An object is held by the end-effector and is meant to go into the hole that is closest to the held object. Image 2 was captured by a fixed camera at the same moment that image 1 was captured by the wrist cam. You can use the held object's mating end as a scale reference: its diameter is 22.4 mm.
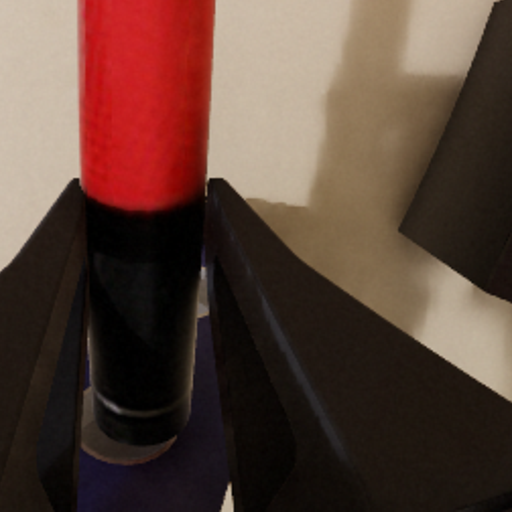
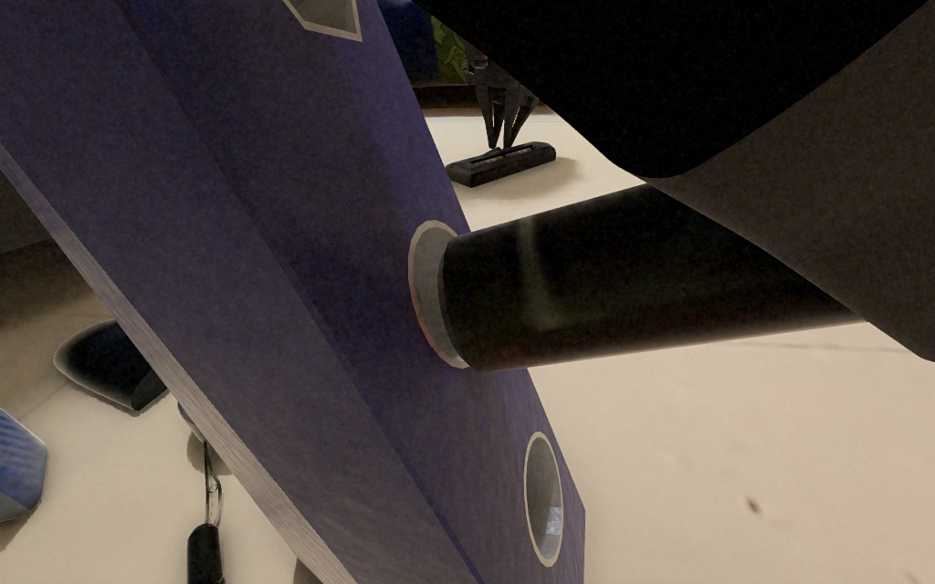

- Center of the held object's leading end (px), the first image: [141, 414]
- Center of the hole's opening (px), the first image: [123, 419]
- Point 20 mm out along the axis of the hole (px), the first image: [127, 370]
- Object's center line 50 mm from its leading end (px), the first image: [141, 248]
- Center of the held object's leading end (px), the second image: [463, 305]
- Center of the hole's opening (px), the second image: [453, 292]
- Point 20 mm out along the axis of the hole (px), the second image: [566, 264]
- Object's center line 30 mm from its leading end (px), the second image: [664, 264]
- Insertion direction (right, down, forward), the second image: [-0.88, 0.22, 0.43]
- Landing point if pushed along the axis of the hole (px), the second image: [449, 308]
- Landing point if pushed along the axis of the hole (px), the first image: [140, 420]
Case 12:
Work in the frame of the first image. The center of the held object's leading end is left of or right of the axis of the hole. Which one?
Right
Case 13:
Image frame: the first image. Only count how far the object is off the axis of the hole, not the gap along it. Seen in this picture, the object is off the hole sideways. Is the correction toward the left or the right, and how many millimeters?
Toward the left, 3.9 mm
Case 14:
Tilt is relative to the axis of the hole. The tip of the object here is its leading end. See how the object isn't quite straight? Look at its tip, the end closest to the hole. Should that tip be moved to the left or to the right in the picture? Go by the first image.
Left
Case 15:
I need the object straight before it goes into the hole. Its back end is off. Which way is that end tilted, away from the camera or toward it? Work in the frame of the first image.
Away from the camera.
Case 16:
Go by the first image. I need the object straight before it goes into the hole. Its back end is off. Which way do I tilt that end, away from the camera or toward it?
Toward the camera.
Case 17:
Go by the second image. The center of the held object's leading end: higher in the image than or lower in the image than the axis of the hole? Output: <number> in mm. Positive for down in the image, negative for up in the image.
2.5
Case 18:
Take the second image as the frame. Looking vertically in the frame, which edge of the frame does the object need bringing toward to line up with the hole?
The top edge
